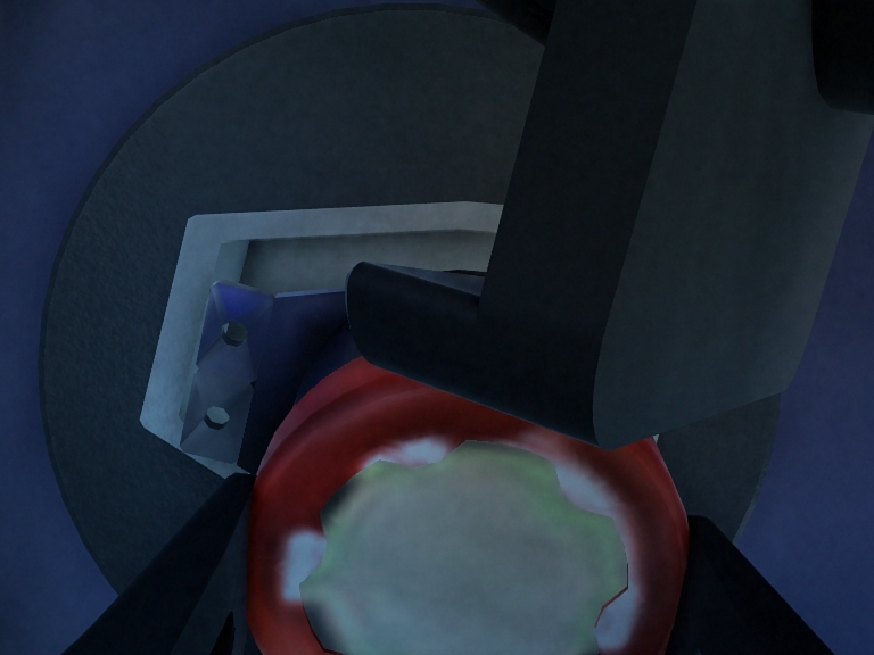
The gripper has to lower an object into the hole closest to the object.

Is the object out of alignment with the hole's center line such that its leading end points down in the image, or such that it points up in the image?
up

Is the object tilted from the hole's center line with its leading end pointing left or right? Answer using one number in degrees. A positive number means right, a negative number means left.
+1

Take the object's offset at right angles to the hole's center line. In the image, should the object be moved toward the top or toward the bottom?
Top

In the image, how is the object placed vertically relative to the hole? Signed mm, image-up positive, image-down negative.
-3 mm
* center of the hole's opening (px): x=410, y=388
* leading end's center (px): x=411, y=418
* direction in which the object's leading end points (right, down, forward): [0.01, -0.35, 0.94]

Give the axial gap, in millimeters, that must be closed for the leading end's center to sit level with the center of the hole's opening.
Unclear when looking along the axis: probably 2 to 18 mm. A side view would settle it.
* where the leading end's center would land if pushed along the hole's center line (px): x=413, y=405
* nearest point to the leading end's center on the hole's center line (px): x=409, y=399
